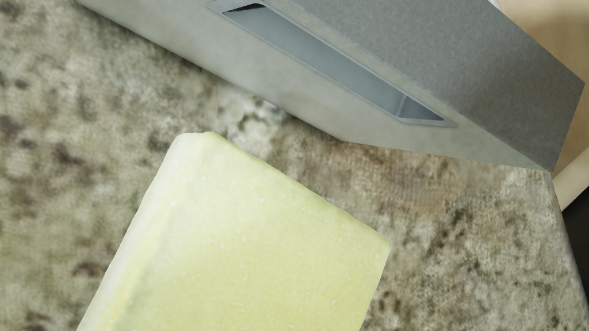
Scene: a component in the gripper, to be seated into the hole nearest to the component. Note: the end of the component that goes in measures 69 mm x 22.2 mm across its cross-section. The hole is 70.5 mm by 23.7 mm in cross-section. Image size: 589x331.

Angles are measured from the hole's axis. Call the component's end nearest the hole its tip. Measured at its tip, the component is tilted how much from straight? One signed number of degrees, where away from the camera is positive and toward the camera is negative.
+8°
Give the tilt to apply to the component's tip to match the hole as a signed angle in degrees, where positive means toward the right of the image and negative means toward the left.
-2°
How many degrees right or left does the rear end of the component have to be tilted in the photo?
2° right.
